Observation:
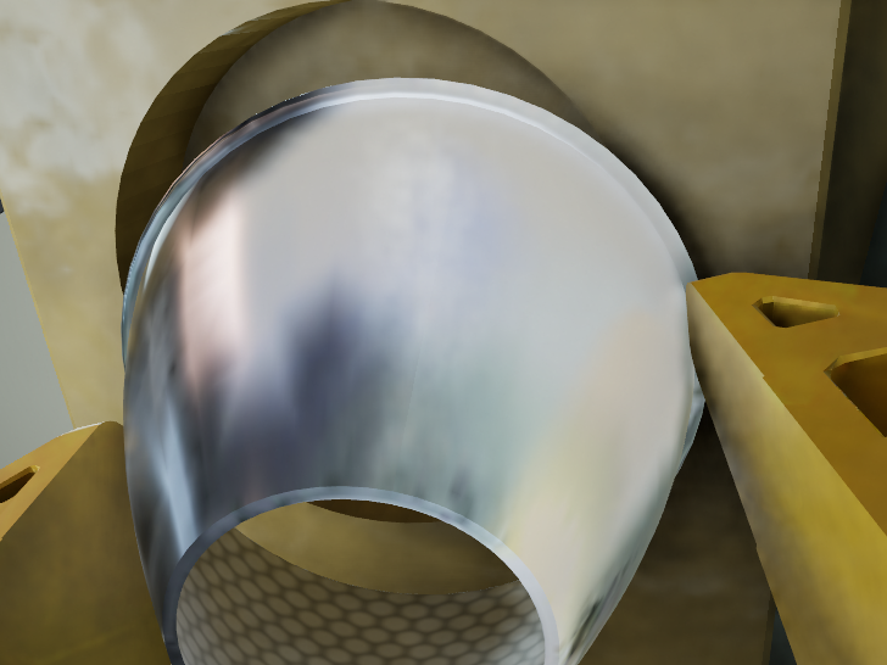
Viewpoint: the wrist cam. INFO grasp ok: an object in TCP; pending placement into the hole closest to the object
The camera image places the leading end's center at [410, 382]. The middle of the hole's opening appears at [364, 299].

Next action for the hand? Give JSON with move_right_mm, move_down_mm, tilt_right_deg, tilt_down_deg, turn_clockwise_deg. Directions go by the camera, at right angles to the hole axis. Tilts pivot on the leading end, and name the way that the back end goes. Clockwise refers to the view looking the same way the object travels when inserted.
{"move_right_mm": -8.9, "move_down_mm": -7.3, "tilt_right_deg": -9, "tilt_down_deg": 0, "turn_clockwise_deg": 0}
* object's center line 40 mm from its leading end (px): [368, 602]
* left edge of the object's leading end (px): [128, 374]
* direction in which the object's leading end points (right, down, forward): [0.06, -0.43, 0.90]
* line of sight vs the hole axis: 28°
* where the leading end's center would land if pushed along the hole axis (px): [426, 352]
